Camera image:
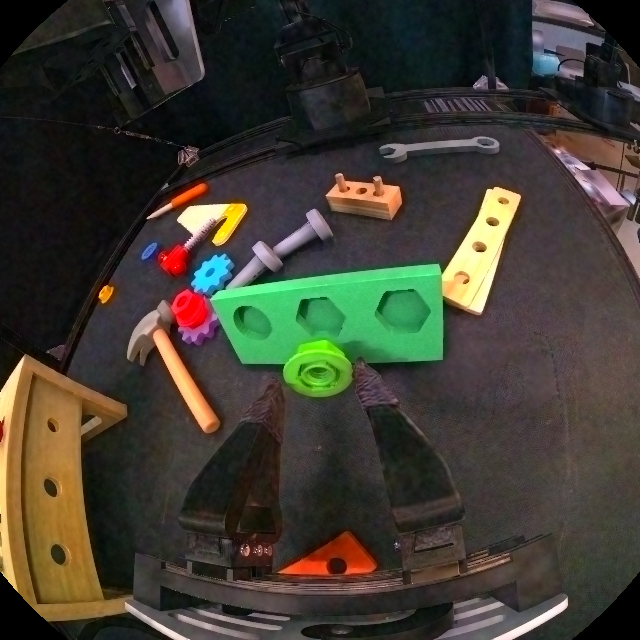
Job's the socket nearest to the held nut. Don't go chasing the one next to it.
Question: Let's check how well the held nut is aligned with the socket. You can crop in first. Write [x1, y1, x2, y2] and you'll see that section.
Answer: [260, 270, 410, 420]
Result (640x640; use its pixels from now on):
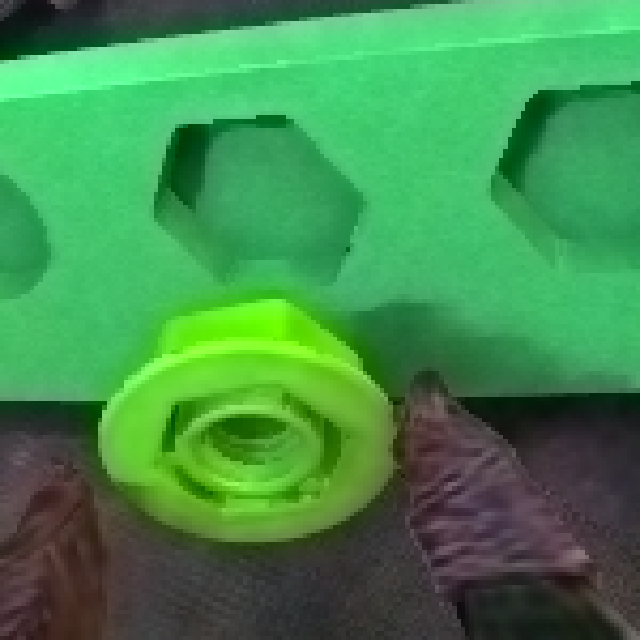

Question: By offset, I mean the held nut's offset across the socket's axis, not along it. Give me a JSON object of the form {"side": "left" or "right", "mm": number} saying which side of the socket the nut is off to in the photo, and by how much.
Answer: {"side": "right", "mm": 7.8}

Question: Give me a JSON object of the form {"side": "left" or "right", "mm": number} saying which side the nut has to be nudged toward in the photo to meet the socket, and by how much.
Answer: {"side": "left", "mm": 7.8}

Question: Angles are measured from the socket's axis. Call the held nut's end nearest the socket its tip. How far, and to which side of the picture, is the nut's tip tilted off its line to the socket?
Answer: 14° to the left

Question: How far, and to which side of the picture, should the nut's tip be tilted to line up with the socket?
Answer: 14° to the right

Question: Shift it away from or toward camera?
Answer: Toward

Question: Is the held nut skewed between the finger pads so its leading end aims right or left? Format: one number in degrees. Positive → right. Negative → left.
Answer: 0
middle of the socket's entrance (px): [255, 208]
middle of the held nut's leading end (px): [250, 378]
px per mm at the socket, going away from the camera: 5.7
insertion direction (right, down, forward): [0.25, -0.57, 0.78]
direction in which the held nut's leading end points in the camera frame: [0.01, -0.61, 0.80]

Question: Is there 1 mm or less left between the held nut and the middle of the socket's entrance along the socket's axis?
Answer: no
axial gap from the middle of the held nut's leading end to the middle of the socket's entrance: 28.7 mm
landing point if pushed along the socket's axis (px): [303, 239]
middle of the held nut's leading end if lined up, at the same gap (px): [194, 343]
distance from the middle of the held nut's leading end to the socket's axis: 8.1 mm
